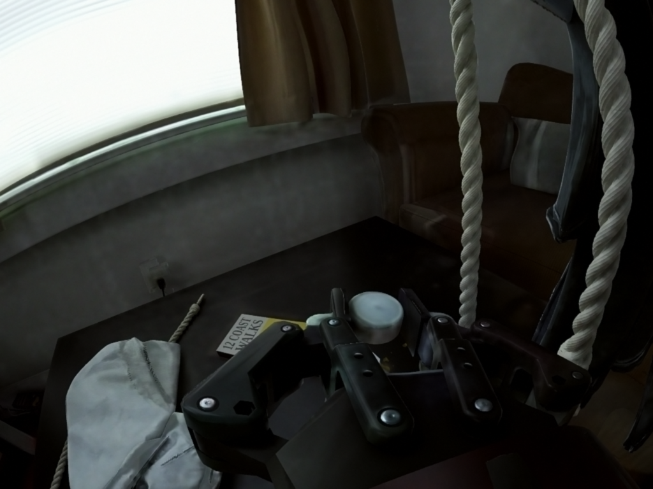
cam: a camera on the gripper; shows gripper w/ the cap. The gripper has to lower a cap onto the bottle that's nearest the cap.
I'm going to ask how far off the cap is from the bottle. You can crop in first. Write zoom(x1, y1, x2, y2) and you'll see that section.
zoom(280, 270, 420, 410)
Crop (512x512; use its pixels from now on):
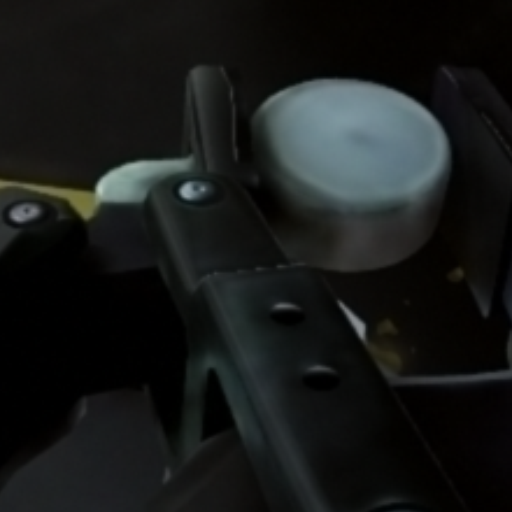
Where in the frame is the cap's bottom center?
(339, 199)
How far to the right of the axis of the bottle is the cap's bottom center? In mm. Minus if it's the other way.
9
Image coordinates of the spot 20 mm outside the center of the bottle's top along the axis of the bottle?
(287, 263)
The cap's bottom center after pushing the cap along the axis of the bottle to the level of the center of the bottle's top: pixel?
(347, 345)
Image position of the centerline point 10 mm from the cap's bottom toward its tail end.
(348, 148)
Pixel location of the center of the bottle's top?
(295, 342)
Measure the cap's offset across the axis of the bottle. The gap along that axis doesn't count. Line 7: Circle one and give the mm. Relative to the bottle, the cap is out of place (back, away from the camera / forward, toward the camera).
Forward, toward the camera, 2 mm
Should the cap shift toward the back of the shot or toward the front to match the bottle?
Toward the back
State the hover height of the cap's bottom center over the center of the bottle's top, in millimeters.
35 mm
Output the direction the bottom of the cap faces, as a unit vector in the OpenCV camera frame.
[-0.03, 0.87, 0.49]
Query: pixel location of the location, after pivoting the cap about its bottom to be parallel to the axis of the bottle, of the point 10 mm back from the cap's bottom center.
(336, 148)
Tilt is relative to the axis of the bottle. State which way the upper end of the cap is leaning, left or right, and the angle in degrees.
Right, 9 degrees
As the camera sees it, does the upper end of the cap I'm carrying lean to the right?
Yes
